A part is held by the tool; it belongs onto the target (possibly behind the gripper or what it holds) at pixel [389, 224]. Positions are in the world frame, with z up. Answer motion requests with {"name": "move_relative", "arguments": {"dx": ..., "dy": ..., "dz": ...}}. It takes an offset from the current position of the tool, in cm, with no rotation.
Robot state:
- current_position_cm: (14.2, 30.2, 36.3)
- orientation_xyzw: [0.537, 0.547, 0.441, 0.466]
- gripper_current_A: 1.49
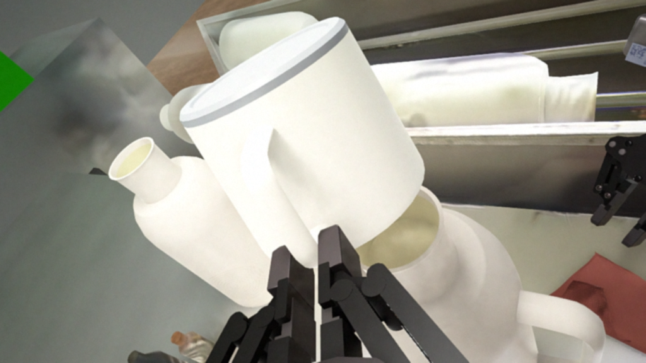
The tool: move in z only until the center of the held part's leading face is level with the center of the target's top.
{"name": "move_relative", "arguments": {"dx": 0.0, "dy": 0.0, "dz": -4.4}}
